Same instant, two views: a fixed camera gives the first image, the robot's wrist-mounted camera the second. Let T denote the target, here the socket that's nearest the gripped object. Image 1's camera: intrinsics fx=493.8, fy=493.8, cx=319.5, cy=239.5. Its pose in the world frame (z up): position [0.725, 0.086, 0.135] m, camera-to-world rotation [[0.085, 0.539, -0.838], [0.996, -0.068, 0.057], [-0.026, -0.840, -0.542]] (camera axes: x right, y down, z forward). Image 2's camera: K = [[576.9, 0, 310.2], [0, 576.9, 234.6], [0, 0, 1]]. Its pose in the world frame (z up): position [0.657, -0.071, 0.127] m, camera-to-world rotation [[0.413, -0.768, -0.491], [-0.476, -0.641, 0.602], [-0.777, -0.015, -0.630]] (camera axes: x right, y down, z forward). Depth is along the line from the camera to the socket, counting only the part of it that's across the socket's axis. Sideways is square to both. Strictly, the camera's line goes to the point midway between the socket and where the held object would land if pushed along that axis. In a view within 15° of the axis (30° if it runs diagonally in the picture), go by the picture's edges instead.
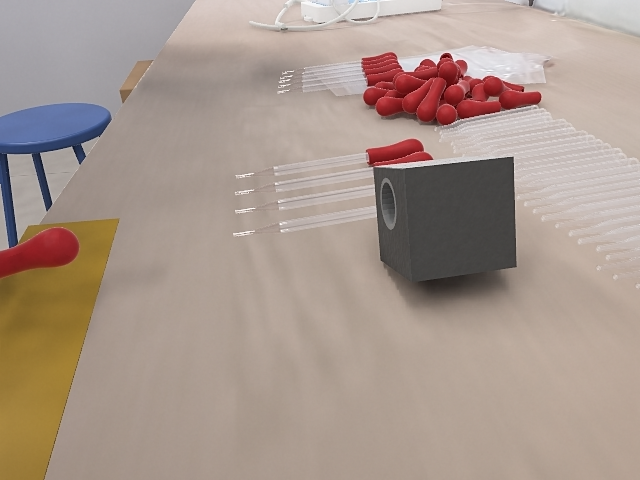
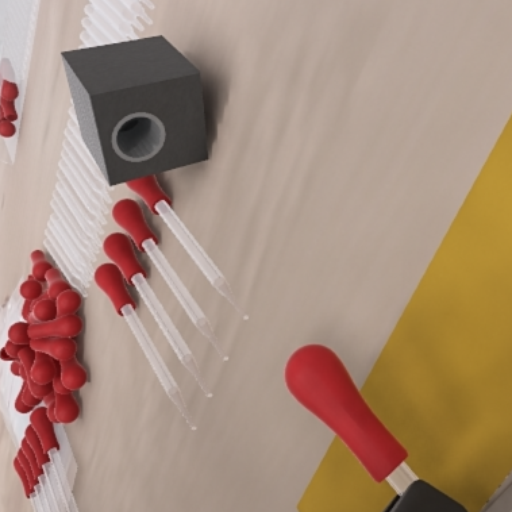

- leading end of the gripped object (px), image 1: (74, 241)
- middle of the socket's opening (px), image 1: (388, 203)
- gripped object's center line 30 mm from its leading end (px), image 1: (10, 261)
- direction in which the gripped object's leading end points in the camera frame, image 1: [0.94, -0.27, -0.20]
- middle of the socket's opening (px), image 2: (139, 137)
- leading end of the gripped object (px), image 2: (295, 351)
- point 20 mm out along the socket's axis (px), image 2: (156, 160)
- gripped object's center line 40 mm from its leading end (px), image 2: (401, 477)
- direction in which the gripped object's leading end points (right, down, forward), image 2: [-0.65, -0.69, 0.32]
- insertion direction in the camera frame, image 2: [-0.52, -0.56, 0.65]
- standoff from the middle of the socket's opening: 125.9 mm
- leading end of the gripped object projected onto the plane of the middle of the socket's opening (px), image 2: (139, 138)
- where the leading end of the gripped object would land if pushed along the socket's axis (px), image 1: (387, 204)
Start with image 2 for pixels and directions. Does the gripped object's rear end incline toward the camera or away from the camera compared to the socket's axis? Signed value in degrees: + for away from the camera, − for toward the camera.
+21
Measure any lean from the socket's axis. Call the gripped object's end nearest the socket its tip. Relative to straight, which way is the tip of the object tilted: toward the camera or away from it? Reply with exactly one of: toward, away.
toward
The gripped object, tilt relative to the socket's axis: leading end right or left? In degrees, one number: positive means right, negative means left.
-4
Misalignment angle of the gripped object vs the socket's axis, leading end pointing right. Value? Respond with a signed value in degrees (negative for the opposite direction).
-4
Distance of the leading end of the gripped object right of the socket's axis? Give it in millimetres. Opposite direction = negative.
0.0
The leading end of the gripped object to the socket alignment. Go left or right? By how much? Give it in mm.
0.0 mm
